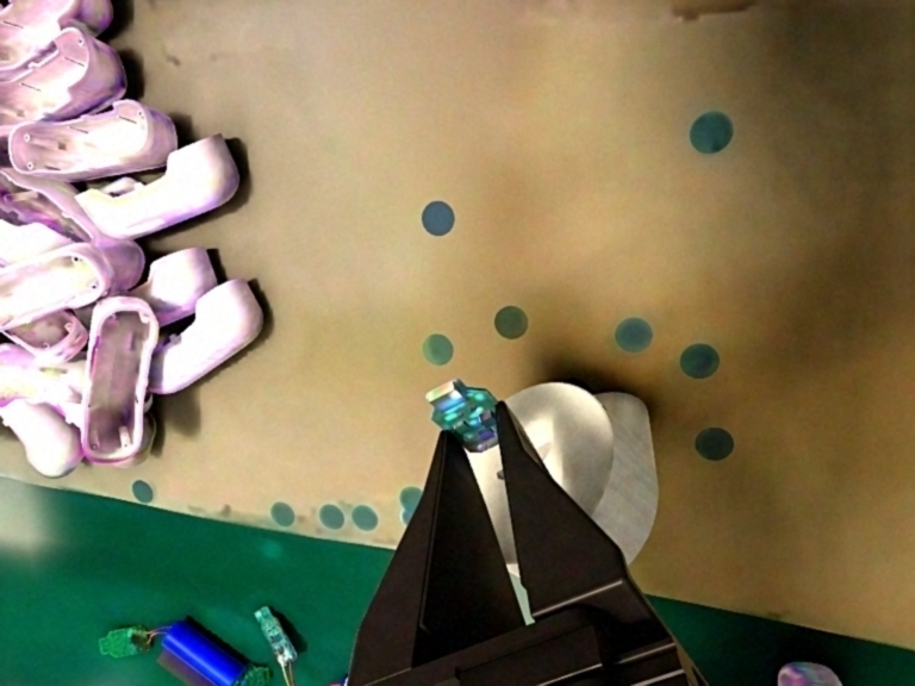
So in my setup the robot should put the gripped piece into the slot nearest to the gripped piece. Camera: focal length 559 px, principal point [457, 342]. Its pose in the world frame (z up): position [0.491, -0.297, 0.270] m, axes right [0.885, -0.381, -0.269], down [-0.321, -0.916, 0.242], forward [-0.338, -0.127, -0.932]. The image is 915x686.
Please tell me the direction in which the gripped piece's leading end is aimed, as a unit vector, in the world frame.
[0.02, -0.77, -0.64]
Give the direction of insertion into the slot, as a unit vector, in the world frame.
[0.21, -0.81, -0.54]
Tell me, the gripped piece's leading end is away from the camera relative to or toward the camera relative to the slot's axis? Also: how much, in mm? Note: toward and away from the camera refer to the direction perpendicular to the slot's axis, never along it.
4 mm toward
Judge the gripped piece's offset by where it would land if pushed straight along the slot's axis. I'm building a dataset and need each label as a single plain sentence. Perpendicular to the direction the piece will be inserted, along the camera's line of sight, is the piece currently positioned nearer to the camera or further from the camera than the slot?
It is positioned nearer to the camera.
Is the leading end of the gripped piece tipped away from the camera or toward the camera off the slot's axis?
Away
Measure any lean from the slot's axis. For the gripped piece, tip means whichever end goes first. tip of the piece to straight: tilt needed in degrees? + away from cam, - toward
-11.8°
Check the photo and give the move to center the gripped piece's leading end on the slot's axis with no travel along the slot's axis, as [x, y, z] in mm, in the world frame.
[-2.8, 0.9, -2.5]
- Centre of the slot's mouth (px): [524, 464]
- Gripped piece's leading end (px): [499, 443]
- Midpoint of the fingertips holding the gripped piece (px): [482, 427]
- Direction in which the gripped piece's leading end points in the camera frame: [0.49, 0.54, 0.69]
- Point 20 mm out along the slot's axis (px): [492, 440]
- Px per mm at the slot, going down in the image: 2.7
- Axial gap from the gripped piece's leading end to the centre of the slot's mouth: 20 mm
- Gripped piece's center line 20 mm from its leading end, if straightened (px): [462, 416]
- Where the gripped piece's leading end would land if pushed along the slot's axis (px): [531, 468]
